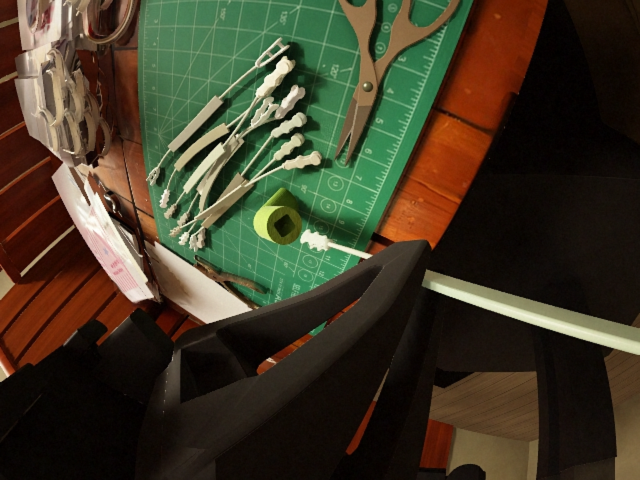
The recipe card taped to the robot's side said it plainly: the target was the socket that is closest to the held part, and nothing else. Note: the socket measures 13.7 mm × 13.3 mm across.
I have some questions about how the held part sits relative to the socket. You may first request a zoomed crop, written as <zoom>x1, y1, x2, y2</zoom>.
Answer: <zoom>250, 180, 350, 280</zoom>
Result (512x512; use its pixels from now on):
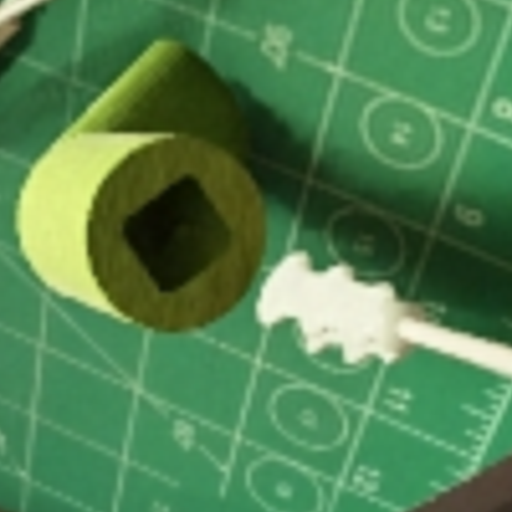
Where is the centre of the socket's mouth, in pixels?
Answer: [178, 234]
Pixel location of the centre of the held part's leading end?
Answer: [295, 299]
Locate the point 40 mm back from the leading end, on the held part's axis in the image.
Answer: [449, 344]
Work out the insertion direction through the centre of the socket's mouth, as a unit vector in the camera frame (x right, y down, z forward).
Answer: [-0.48, -0.13, 0.87]
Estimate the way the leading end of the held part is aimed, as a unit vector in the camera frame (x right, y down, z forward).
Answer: [-0.45, -0.12, 0.89]
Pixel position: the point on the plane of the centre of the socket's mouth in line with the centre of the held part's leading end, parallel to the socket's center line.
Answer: [220, 279]
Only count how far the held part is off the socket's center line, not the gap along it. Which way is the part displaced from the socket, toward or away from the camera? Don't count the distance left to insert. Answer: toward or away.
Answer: away
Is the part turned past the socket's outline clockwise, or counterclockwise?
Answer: counterclockwise
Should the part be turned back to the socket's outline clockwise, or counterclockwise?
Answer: clockwise
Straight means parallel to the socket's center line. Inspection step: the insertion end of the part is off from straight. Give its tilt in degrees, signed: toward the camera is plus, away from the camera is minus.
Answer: -2°
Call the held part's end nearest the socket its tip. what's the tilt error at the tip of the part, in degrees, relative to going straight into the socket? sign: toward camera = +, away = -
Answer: -2°
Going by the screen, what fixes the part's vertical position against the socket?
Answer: Bring it higher
